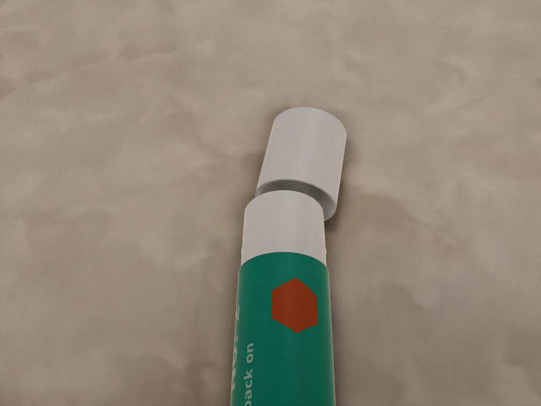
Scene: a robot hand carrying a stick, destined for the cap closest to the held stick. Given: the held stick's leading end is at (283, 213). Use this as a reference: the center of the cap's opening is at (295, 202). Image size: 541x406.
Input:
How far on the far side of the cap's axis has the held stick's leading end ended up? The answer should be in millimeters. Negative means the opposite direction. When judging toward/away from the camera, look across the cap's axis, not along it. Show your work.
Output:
Leading end at (283, 213), cap at (295, 202)
Gap along the axis ≈ 5.2 mm
Pushed straight in, it lands at (287, 194)
Its miss has a component of 6.6 px to the near side
Scale that way ≈ 2.26 px/mm
Offset = 6.6 / 2.26 = 2.9 mm
Answer: -2.9
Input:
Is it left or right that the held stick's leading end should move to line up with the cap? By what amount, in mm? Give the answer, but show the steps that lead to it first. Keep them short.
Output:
Leading end at (283, 213), cap at (295, 202)
Gap along the axis ≈ 5.2 mm
Pushed straight in, it lands at (287, 194)
Its miss has a component of 8.9 px left
Scale that way ≈ 4.29 px/mm
Offset = 8.9 / 4.29 = 2.1 mm
Answer: right, 2.1 mm
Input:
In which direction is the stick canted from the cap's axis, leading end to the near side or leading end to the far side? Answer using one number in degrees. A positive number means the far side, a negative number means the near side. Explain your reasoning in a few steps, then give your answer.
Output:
If it were straight, the stick would be seen about 60° from end-on
It's seen about 54° from end-on
Its back end leans 60 - 54 = 6° to the near side, so its leading end points to the far side
Answer: 6
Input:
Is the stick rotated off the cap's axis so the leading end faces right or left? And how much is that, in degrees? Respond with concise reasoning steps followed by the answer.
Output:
Leading end at (283, 213)
30 mm back along its center line: (283, 339)
If it were straight, that would be at (257, 341)
The difference has a component of 25.1 px right
At about 5.09 px/mm, that's 25.1 / 5.09 = 4.9 mm
Its back end leans asin(4.9 / 30) = 9° that way, so its leading end points left
Answer: left, 9°
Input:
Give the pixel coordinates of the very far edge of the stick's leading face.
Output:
(280, 235)
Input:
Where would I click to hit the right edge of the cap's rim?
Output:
(333, 210)
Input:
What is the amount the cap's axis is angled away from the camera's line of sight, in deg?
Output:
59°
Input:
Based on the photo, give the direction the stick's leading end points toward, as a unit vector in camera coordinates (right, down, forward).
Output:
[0.02, -0.80, 0.60]
